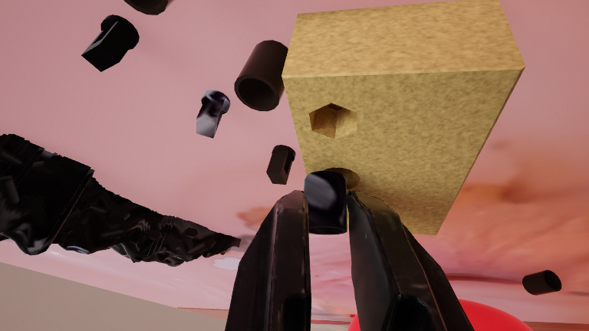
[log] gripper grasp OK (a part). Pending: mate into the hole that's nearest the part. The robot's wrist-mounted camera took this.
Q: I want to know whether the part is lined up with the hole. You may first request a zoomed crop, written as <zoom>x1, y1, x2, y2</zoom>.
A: <zoom>230, 110, 380, 260</zoom>
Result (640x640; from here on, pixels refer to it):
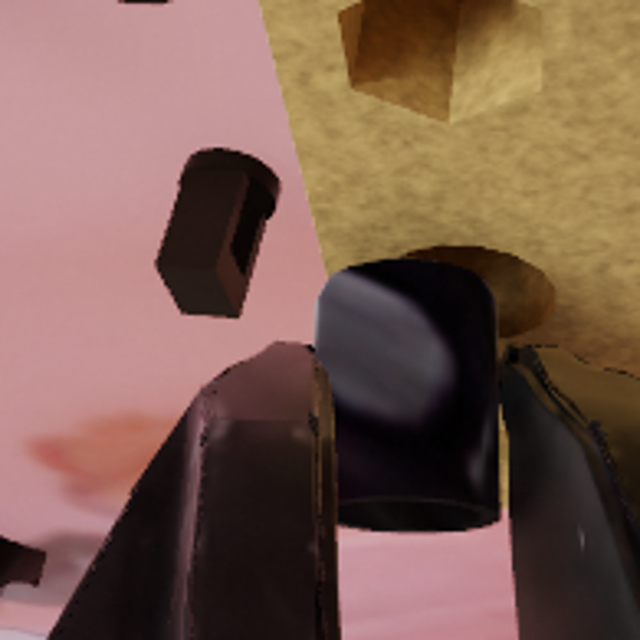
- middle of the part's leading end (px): (405, 271)
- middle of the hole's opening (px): (465, 295)
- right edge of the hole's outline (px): (557, 304)
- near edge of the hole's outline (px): (471, 244)
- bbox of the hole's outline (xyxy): [374, 245, 556, 340]
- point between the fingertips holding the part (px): (403, 360)
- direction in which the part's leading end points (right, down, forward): [0.04, -0.92, 0.38]
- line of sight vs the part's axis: 69°
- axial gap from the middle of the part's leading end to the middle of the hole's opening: 1 mm
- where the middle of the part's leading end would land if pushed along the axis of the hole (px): (407, 258)
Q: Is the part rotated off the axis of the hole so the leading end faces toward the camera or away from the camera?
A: toward
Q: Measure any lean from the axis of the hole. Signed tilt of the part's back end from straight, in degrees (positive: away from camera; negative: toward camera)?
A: +12°
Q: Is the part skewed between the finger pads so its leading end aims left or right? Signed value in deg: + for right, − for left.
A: 0
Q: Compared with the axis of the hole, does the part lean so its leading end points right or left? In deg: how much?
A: left, 5°
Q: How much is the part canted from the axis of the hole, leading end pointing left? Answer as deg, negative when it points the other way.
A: 5
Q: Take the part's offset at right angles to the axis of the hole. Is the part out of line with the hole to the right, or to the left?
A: left
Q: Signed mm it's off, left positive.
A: 5 mm
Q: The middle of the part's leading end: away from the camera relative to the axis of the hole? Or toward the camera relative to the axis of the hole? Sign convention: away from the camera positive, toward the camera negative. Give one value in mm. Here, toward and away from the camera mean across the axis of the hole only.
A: -5
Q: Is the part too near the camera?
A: Yes
